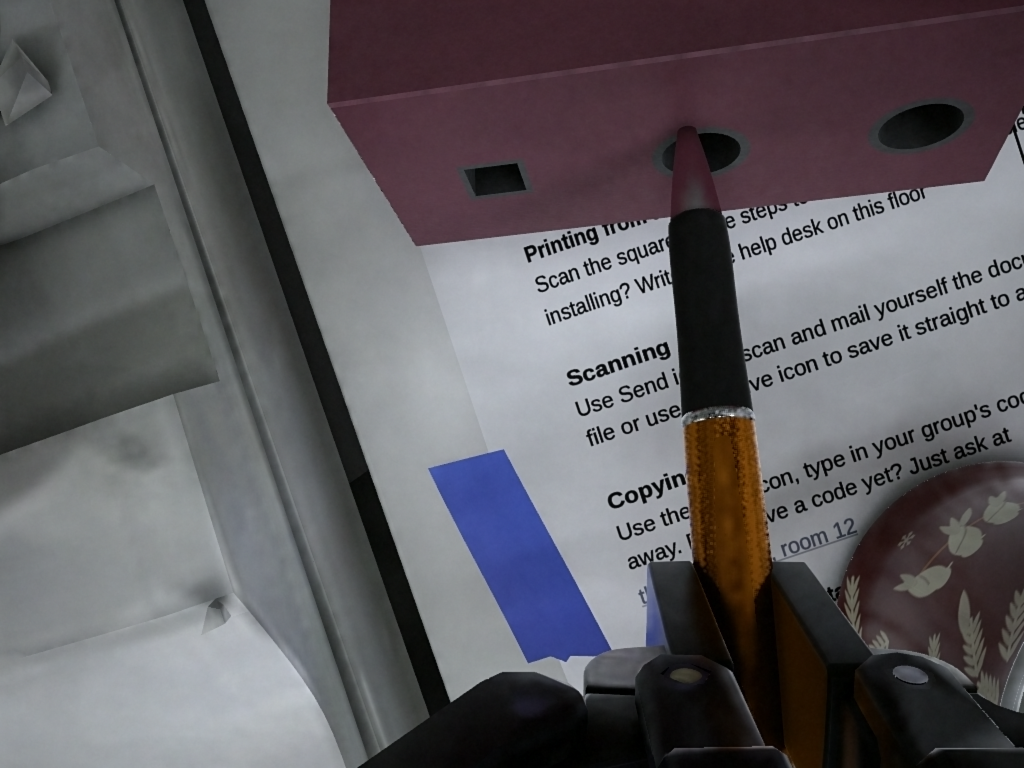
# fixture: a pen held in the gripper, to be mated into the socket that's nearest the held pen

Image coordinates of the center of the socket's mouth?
(700, 154)
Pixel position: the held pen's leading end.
(686, 130)
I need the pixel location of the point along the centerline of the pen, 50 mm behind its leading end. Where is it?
(714, 390)
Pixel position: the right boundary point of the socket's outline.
(740, 148)
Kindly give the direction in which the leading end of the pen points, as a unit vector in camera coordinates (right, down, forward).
[-0.04, -0.95, 0.30]
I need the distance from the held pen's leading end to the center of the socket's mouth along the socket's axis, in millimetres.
1 mm
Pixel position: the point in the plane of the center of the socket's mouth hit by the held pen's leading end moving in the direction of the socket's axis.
(686, 127)
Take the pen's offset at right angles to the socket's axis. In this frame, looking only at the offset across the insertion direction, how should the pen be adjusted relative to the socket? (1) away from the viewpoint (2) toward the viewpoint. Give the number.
1
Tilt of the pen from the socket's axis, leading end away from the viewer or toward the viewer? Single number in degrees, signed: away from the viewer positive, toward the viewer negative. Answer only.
-1
